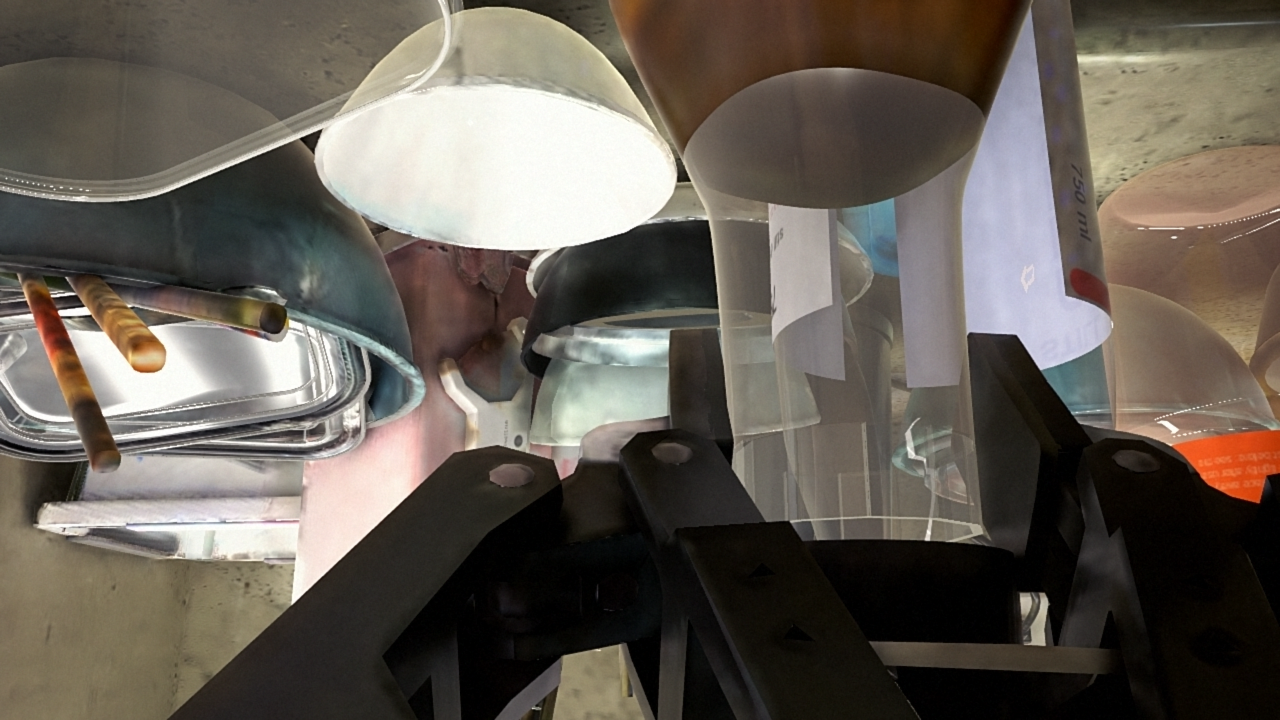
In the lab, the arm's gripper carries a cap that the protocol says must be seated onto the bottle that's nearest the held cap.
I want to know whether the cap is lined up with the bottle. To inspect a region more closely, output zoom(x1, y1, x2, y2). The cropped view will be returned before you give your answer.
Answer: zoom(680, 280, 1120, 720)
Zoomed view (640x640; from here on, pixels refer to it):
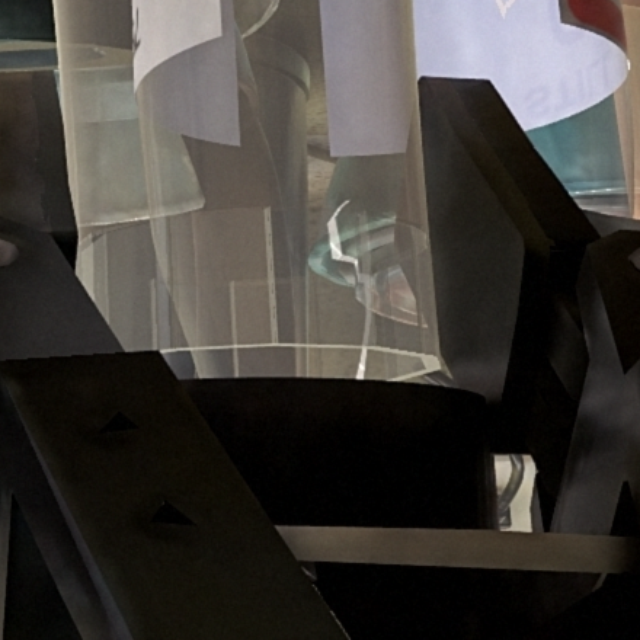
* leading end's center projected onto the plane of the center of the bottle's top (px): (258, 364)

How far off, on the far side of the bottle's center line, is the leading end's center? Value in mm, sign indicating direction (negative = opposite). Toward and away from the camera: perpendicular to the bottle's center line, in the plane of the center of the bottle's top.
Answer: -5

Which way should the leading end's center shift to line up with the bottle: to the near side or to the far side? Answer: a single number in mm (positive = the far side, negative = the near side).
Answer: +5
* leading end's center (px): (260, 402)
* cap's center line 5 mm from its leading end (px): (262, 456)
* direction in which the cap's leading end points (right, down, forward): [0.02, -0.96, 0.27]
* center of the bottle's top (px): (253, 370)

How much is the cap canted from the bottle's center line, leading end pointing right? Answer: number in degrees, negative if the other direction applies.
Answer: +1
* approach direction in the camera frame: [0.00, -0.96, 0.29]
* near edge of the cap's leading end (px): (259, 376)
